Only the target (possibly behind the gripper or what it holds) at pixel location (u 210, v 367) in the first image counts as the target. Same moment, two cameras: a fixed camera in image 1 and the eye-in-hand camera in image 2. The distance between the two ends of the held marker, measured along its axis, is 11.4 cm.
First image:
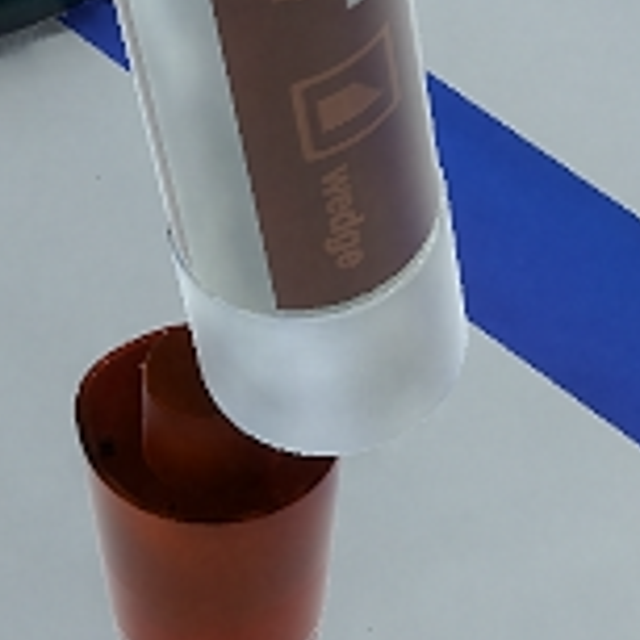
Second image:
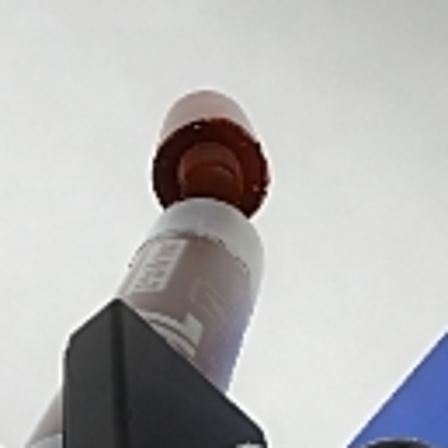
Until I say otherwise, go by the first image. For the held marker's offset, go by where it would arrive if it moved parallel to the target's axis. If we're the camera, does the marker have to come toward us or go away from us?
away from us
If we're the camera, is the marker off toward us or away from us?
toward us
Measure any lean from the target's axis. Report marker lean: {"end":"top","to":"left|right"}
{"end":"top","to":"left"}
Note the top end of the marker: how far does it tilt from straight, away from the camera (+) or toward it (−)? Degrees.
-8°
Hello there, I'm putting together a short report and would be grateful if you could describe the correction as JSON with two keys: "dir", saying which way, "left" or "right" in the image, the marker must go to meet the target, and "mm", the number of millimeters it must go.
{"dir": "left", "mm": 8.2}
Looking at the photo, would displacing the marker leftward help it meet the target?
Yes
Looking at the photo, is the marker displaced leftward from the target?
No
